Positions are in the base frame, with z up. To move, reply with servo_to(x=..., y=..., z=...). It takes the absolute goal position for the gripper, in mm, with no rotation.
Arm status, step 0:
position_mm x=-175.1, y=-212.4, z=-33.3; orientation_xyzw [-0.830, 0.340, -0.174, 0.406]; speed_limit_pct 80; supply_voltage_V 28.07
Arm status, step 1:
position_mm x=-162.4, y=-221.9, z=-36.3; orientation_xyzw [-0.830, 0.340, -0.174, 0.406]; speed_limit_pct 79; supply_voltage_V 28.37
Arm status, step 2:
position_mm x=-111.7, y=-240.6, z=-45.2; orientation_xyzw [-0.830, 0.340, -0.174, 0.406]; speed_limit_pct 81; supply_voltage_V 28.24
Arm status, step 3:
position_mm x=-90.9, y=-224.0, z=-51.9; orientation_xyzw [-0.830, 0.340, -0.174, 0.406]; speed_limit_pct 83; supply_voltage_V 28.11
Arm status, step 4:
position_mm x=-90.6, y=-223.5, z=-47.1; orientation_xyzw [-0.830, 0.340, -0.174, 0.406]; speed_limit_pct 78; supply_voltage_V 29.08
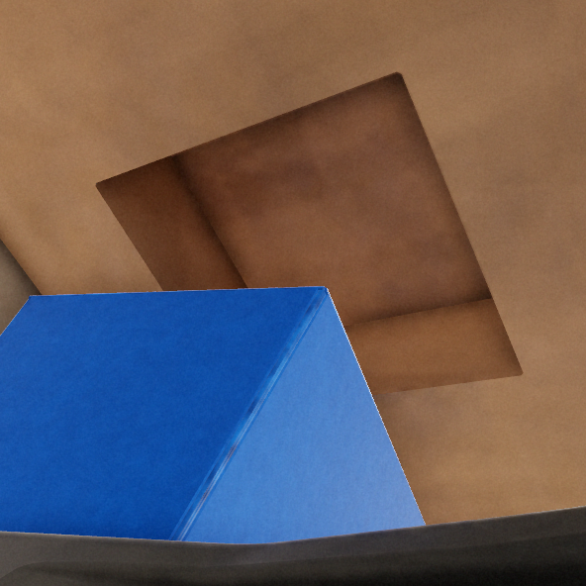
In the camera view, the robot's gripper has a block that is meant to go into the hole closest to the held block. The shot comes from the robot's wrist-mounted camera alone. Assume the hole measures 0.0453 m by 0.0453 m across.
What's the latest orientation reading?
[-0.830, 0.340, -0.174, 0.406]
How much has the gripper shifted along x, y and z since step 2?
x=21.1, y=17.1, z=-1.9
